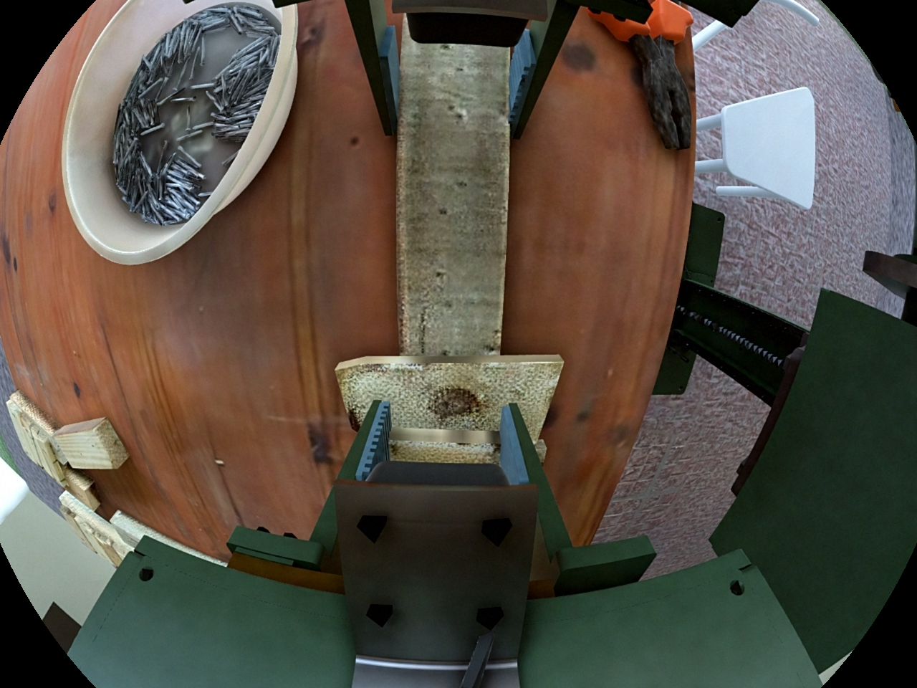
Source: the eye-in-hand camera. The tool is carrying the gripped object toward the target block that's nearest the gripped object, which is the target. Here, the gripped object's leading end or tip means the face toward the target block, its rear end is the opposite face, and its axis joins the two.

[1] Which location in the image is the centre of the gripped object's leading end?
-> [444, 442]
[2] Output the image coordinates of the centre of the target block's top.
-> [449, 410]
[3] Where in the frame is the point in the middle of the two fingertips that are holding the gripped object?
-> [444, 426]
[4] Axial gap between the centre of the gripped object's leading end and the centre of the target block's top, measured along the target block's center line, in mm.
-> 14.9 mm
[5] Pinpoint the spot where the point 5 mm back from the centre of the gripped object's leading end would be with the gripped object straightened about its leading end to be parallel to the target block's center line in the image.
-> [444, 449]
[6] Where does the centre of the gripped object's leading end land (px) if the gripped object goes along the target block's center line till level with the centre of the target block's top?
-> [443, 424]
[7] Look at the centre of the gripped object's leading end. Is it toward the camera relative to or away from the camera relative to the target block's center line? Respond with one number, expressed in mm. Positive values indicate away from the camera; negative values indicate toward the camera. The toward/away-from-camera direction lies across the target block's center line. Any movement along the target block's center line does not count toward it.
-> +7.9
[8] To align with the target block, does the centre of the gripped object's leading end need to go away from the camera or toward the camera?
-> toward
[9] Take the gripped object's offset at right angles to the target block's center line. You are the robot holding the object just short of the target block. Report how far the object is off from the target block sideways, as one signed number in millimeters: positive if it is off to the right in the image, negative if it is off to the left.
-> -2.9 mm
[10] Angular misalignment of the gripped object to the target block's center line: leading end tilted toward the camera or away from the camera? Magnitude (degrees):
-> toward, 5°
